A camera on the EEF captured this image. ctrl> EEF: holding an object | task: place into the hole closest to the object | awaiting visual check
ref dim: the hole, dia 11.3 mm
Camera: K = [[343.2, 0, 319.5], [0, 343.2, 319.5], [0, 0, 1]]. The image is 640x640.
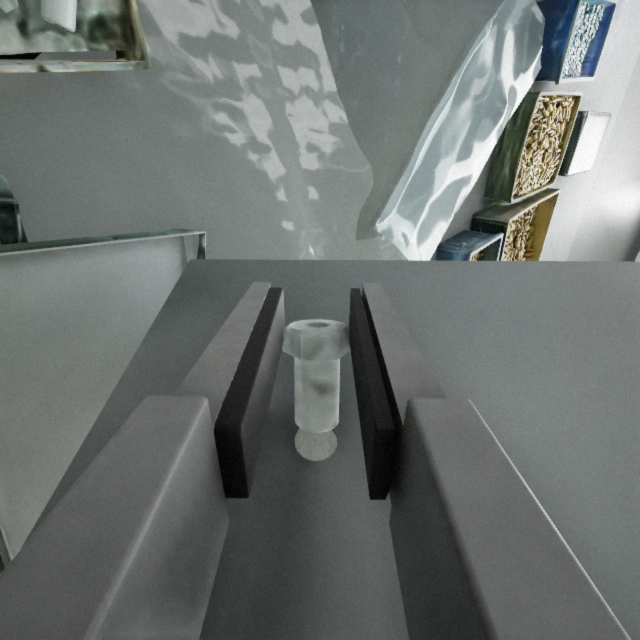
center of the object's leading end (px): (316, 422)
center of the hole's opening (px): (316, 440)
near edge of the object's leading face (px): (317, 434)
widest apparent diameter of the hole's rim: 43 px
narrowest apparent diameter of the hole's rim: 39 px
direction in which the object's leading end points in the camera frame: [-0.01, 0.98, 0.20]
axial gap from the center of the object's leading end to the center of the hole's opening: 8.0 mm
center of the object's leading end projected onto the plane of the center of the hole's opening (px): (317, 439)
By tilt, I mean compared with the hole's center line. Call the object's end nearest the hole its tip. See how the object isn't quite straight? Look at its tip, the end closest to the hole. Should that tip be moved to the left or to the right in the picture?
Right
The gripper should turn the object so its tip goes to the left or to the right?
So the tip goes to the right.
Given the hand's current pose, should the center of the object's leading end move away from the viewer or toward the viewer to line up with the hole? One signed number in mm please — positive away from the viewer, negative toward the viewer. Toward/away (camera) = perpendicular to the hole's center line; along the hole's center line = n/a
-0.3
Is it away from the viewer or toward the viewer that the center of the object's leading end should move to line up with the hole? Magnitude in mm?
0.3 mm toward
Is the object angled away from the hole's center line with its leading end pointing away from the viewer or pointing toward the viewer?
toward
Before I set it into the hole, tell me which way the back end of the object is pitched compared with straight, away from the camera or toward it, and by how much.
Away from the camera by 29°
